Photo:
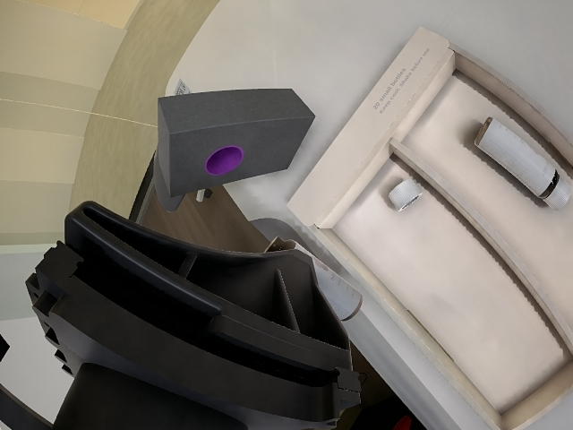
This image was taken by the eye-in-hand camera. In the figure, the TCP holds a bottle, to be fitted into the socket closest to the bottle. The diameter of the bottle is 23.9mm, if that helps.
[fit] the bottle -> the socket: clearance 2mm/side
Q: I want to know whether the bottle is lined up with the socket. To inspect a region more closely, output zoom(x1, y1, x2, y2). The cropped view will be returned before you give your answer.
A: zoom(110, 120, 410, 420)
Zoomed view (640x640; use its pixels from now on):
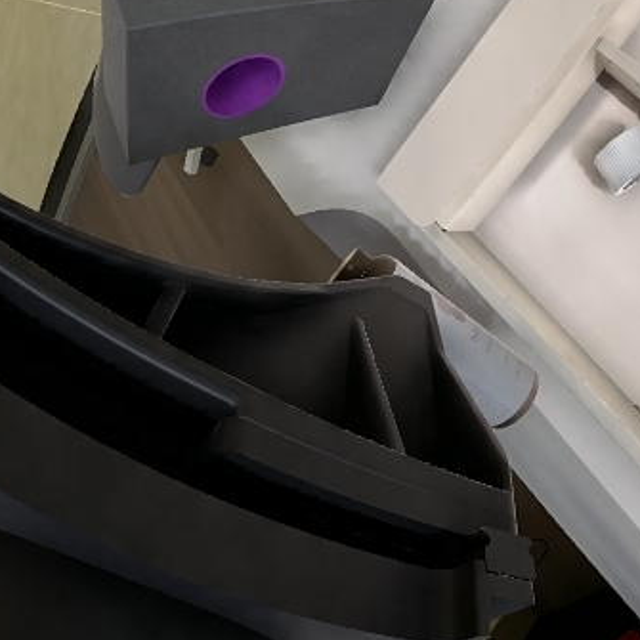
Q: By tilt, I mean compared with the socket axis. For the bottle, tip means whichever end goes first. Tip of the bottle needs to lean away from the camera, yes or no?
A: Yes
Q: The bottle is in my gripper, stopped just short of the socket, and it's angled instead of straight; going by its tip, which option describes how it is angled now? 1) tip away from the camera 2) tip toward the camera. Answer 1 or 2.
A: 2
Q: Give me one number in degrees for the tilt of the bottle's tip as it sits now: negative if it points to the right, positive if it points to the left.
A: +23°
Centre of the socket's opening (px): [244, 87]
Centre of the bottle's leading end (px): [341, 269]
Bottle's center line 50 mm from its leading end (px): [470, 366]
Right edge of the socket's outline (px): [280, 68]
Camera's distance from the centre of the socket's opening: 18.9 cm
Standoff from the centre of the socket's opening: 71.5 mm
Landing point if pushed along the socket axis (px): [244, 87]
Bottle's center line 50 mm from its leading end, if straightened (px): [428, 422]
